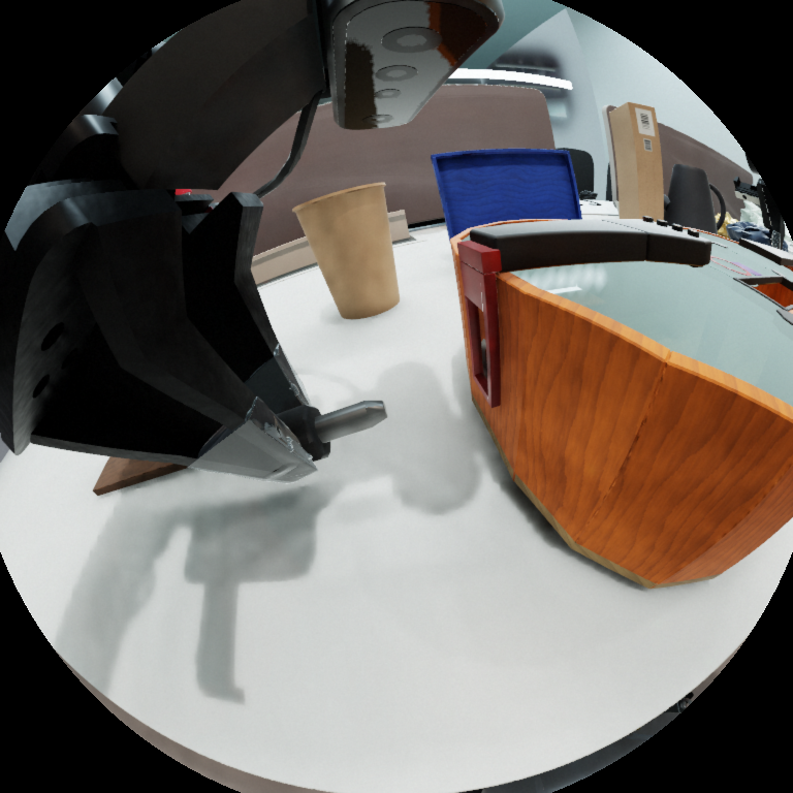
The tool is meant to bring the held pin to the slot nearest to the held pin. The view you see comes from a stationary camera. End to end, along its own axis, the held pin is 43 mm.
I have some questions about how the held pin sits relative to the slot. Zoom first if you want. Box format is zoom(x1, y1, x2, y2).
zoom(290, 220, 560, 490)
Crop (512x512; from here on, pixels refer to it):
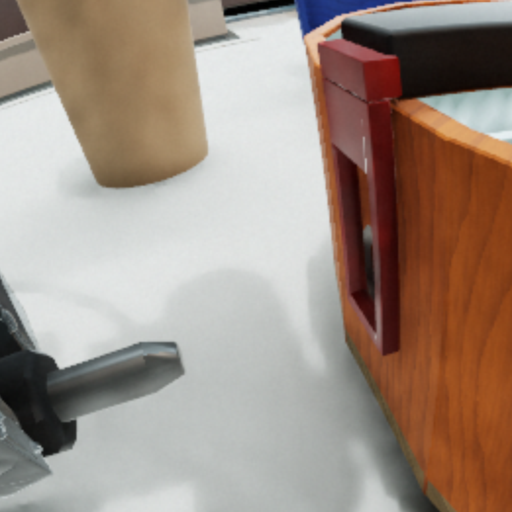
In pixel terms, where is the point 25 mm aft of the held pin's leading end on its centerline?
(36, 404)
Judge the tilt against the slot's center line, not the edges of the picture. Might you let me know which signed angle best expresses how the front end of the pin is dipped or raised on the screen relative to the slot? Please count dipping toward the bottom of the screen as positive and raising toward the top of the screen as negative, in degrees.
-3°
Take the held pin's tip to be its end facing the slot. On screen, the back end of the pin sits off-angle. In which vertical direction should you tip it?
Up
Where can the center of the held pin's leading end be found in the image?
(181, 357)
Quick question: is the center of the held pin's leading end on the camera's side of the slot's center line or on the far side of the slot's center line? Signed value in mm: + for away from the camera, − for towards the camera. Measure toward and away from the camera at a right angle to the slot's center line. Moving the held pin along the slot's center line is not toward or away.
+7.5
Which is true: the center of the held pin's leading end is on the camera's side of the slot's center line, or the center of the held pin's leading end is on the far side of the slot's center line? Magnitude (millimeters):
Far side, 7.5 mm
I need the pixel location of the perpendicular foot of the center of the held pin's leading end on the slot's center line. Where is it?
(160, 294)
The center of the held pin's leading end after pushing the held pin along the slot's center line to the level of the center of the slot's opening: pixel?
(362, 307)
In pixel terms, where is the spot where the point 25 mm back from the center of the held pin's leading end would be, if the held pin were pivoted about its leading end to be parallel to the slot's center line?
(31, 397)
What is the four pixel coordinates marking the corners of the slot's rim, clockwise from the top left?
(337, 151), (365, 176), (375, 327), (351, 291)
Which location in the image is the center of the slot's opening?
(358, 241)
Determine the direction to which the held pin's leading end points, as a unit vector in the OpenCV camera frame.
[0.95, -0.32, -0.06]
